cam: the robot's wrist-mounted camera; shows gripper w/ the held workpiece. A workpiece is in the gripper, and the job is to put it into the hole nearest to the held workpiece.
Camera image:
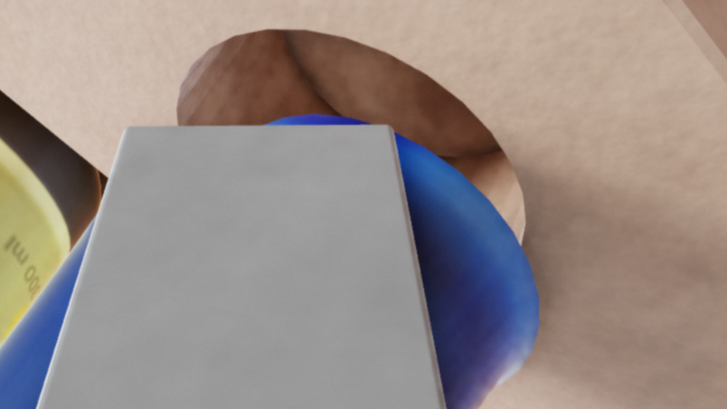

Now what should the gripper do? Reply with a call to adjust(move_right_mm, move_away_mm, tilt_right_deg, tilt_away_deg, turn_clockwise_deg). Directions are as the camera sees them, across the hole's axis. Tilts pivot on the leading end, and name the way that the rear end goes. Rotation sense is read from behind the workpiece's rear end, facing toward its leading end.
adjust(-7.3, 0.4, 9, 7, 0)
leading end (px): [363, 271]
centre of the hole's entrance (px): [339, 186]
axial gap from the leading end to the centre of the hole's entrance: 9.8 mm
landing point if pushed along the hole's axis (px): [393, 211]
